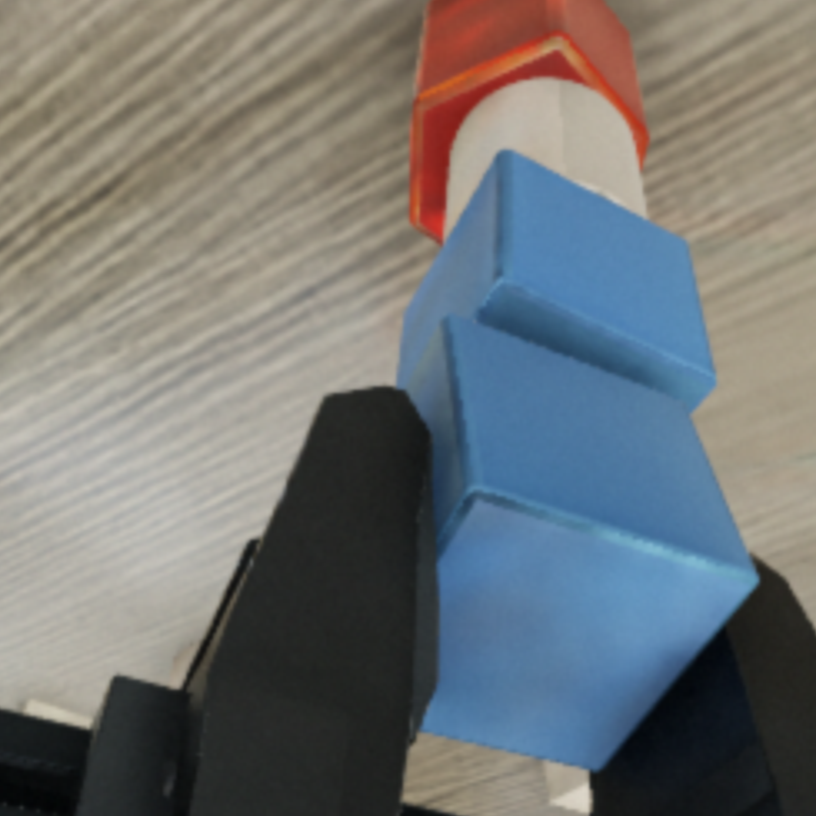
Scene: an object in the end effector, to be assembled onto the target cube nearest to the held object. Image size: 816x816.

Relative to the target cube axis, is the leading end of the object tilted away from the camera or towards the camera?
Away
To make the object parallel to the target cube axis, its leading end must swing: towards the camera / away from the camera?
Towards
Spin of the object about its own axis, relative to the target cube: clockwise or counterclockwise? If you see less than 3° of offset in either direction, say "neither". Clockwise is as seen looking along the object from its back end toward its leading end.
neither
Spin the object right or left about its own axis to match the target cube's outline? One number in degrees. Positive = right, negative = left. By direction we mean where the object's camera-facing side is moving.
+1
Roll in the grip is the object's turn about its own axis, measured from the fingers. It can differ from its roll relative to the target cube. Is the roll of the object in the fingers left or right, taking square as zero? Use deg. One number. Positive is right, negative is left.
0
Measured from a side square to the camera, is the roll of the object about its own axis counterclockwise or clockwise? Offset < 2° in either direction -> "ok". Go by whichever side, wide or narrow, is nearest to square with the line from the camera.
Clockwise
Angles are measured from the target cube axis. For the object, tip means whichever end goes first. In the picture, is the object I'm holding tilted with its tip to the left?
Yes
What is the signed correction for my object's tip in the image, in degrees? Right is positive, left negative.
7°
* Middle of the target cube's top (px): (547, 423)
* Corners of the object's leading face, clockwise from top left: (445, 305), (690, 400), (558, 585), (334, 518)
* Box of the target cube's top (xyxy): [381, 276, 725, 540]
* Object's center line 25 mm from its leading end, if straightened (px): (508, 636)
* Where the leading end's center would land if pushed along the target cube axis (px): (508, 426)
